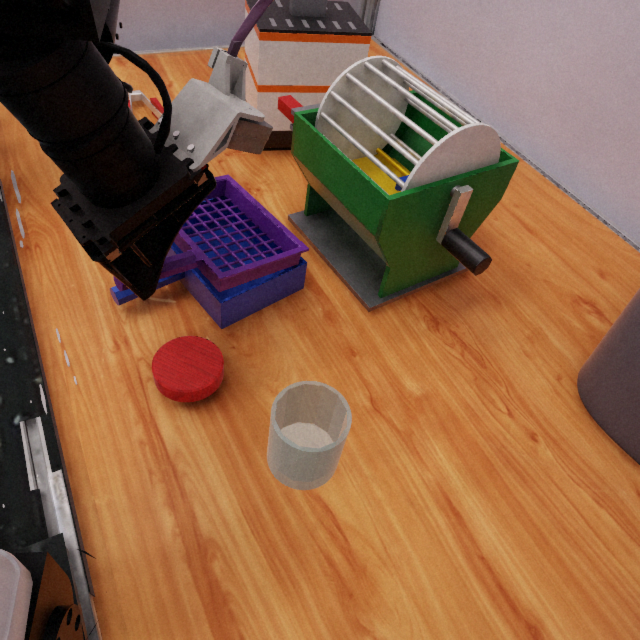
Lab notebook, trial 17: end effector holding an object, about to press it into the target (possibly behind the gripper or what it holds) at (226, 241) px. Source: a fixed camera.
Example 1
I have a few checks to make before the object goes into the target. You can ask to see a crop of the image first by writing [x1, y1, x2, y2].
[80, 130, 350, 400]
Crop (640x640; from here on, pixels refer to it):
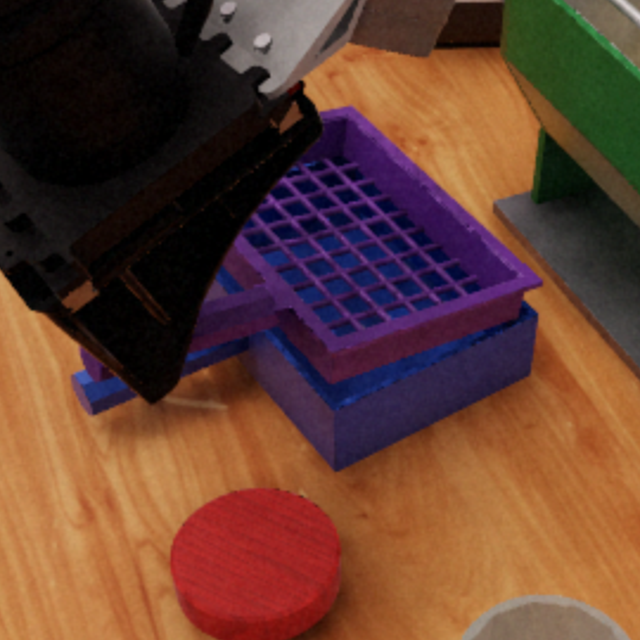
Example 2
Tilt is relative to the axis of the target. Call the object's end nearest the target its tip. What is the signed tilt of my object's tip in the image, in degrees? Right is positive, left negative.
-7.1°
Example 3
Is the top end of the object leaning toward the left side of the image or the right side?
Right side
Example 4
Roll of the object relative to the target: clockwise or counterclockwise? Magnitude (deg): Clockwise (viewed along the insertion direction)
0.5 degrees counterclockwise
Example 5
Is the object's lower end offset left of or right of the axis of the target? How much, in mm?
3 mm left
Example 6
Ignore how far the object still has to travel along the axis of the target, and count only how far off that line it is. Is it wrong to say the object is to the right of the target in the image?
Yes
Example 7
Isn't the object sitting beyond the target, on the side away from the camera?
No
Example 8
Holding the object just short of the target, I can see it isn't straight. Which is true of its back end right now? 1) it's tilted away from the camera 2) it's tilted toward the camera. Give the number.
1
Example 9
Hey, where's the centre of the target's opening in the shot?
x=346, y=263
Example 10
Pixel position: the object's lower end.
x=338, y=256
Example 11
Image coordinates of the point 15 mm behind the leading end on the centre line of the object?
x=341, y=227
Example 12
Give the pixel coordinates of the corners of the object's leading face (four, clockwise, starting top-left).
x=157, y=194, x=344, y=152, x=518, y=317, x=330, y=385
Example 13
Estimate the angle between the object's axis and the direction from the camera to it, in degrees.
53.3
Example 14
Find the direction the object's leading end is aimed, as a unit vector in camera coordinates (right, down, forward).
[-0.24, 0.69, 0.68]
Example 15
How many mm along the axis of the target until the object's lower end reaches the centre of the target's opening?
9 mm
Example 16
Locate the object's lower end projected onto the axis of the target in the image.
x=345, y=247
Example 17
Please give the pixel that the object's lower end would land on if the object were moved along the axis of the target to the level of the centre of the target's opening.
x=338, y=271
